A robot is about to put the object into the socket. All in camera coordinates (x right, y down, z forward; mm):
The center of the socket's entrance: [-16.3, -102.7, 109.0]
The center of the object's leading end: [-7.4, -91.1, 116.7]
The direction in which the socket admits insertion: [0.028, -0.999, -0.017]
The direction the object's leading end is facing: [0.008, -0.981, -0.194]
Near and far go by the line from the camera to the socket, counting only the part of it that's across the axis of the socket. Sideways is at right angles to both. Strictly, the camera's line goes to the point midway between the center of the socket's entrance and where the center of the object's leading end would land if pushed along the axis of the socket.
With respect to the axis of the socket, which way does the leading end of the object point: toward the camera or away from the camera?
Toward
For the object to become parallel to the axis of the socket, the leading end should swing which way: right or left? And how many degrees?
Right, 2°
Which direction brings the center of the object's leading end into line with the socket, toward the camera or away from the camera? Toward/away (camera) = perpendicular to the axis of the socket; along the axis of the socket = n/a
Toward
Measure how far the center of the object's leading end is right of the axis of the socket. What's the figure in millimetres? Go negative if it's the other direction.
10.1
